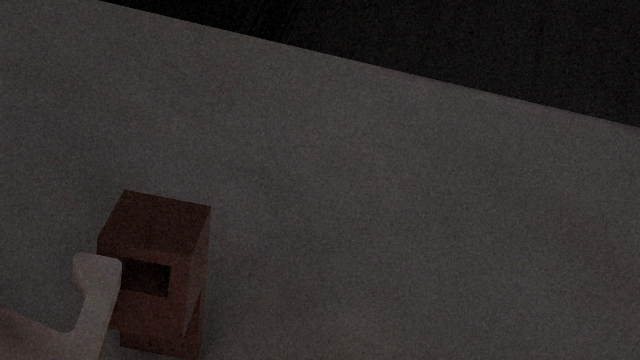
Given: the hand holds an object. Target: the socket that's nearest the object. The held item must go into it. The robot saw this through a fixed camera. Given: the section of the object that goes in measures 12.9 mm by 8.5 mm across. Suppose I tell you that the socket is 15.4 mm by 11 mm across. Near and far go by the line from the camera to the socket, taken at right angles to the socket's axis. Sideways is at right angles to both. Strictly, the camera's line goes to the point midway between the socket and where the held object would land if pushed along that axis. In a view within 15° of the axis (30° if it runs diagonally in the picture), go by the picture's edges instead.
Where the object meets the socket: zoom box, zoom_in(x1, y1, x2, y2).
zoom_in(10, 130, 240, 360)
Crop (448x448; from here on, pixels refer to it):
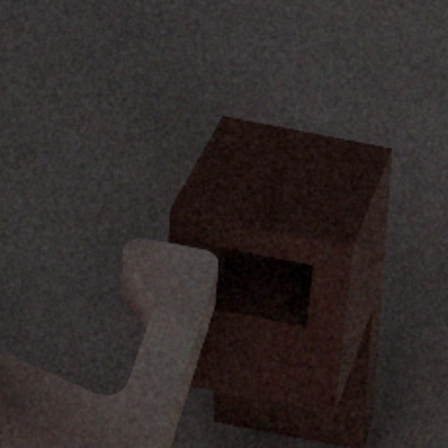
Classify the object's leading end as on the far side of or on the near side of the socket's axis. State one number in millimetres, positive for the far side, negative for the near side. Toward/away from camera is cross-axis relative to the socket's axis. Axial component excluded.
-4.5
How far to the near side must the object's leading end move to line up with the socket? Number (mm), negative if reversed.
-4.5
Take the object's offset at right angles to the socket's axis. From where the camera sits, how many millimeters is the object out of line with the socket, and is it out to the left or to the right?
11.7 mm, to the left
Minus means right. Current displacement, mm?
11.7 mm
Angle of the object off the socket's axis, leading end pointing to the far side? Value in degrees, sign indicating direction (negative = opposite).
-13
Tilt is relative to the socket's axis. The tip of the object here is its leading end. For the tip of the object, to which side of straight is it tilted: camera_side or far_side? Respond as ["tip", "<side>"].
["tip", "camera_side"]
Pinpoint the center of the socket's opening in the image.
(257, 286)
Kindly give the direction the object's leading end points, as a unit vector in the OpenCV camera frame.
[0.09, -0.69, 0.72]
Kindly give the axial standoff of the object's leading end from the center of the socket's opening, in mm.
9.1 mm
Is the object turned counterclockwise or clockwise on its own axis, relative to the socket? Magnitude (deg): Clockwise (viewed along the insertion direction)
Clockwise, 3°
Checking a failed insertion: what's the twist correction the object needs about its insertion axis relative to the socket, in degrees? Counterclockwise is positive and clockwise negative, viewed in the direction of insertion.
3°
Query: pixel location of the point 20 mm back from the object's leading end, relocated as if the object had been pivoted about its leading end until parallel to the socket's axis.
(128, 350)
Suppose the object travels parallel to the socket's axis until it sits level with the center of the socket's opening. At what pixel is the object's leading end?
(193, 228)
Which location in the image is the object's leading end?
(174, 263)
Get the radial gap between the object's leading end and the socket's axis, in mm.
12.6 mm
